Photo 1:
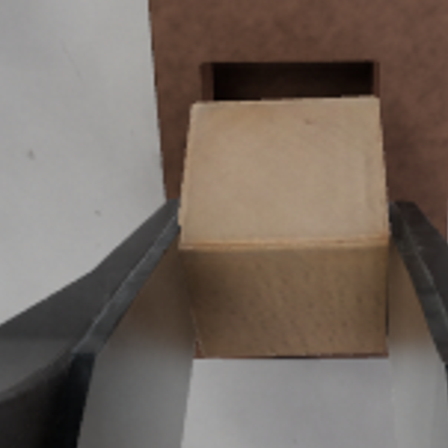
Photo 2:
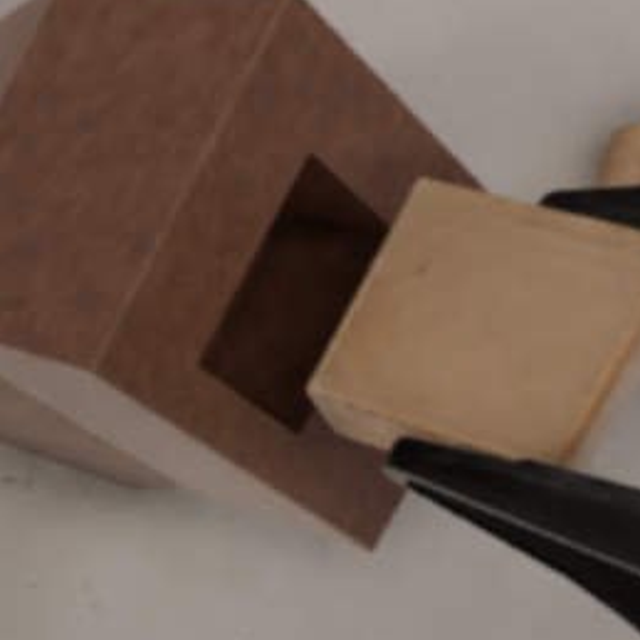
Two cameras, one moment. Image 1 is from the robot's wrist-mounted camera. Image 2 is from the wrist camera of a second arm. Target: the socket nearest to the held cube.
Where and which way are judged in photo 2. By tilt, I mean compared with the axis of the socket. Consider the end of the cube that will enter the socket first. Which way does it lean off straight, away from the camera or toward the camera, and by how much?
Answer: Toward the camera, 18°

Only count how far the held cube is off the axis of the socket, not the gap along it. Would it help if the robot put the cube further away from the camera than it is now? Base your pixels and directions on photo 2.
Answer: Yes

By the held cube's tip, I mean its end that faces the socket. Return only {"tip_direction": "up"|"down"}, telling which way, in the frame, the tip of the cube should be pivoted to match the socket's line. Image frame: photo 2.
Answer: {"tip_direction": "down"}

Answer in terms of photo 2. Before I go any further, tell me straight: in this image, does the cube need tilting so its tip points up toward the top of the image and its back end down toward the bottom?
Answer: No

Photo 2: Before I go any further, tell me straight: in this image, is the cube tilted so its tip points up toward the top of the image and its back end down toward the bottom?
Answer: Yes
